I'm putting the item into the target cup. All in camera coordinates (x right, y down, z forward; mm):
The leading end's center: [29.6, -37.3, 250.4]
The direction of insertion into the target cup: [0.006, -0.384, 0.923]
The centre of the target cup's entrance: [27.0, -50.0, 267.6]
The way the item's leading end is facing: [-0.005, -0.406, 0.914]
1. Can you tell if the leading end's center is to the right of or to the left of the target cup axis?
Right
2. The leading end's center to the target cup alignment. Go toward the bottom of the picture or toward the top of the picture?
Up
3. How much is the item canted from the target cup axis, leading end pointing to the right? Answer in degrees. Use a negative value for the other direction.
-1
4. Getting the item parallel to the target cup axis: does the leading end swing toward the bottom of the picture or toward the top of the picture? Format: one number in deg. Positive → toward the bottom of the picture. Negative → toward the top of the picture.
+1
